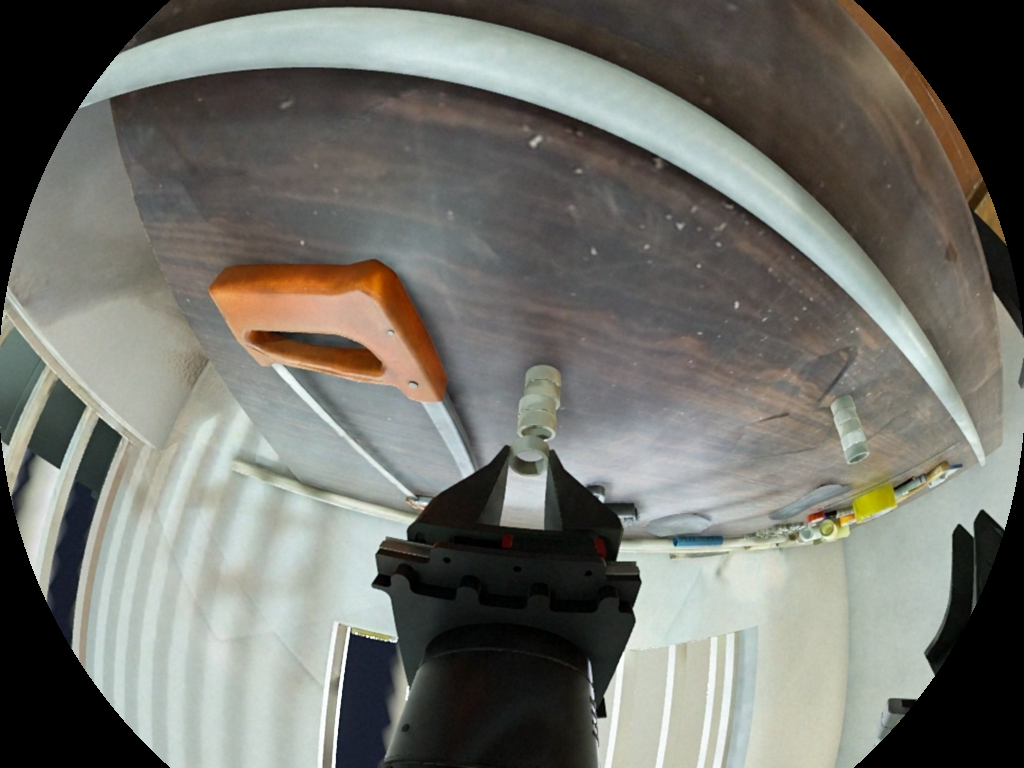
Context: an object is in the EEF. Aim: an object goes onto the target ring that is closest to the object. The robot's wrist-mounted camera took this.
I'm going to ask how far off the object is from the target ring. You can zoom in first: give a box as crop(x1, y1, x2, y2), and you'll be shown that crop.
crop(500, 400, 600, 500)
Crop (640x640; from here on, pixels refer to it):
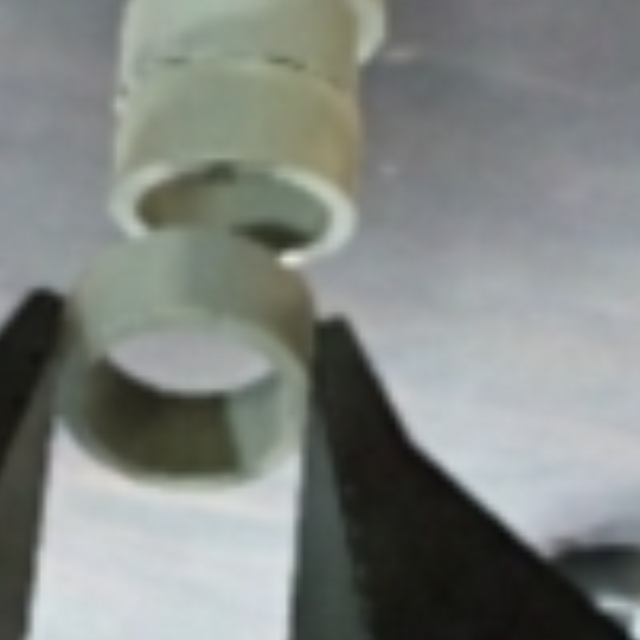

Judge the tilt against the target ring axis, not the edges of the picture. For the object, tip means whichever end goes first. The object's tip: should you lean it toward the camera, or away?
toward

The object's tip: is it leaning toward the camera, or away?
away

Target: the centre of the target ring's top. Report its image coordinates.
[233, 216]

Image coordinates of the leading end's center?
[193, 320]

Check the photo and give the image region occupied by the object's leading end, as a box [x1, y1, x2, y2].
[67, 225, 318, 407]

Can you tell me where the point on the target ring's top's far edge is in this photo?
[228, 270]

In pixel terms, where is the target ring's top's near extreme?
[238, 157]

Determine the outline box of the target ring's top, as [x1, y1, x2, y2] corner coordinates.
[112, 157, 356, 270]

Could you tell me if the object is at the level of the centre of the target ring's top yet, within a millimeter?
no

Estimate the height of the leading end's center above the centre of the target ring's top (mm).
9.9

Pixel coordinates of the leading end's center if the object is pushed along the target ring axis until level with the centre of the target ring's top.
[201, 215]
